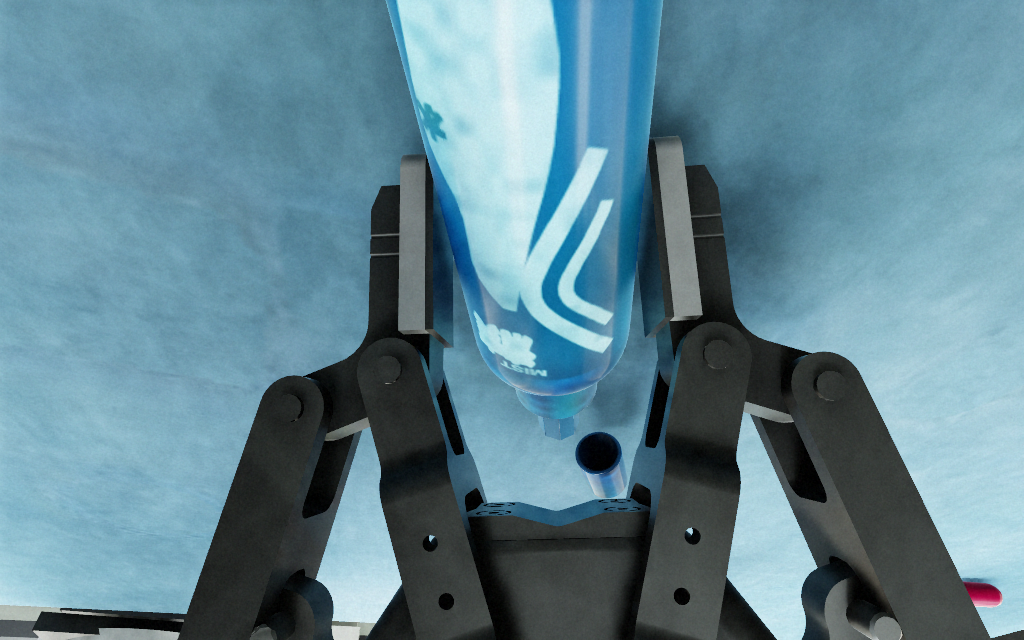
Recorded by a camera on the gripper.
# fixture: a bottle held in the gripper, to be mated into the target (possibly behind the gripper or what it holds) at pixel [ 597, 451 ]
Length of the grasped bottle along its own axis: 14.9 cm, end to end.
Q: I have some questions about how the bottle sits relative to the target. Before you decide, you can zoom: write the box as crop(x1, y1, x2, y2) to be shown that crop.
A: crop(470, 310, 680, 520)
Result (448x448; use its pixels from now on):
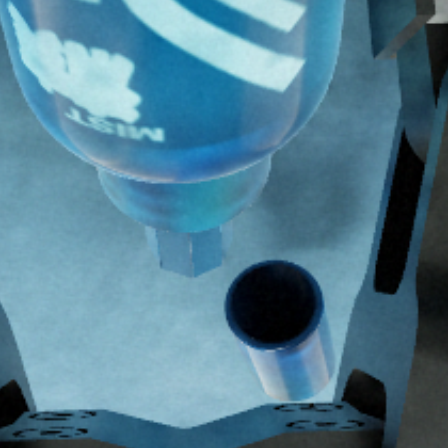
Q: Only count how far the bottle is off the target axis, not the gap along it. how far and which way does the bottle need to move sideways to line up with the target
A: 9.4 mm right
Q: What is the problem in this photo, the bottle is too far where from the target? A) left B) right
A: A
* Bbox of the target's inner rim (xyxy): [230, 264, 315, 342]
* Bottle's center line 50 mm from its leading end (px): [174, 47]
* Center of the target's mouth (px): [272, 302]
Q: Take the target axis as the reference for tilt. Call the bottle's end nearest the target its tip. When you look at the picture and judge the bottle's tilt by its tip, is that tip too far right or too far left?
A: The tip is too far left.
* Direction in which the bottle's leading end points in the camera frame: [0.11, 0.63, 0.77]
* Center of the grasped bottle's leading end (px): [189, 239]
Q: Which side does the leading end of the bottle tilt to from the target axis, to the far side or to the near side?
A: Far side
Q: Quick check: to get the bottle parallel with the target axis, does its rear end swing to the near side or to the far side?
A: Far side
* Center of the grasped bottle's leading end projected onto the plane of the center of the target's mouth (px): [224, 323]
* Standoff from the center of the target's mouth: 30.9 mm
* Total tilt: 9°
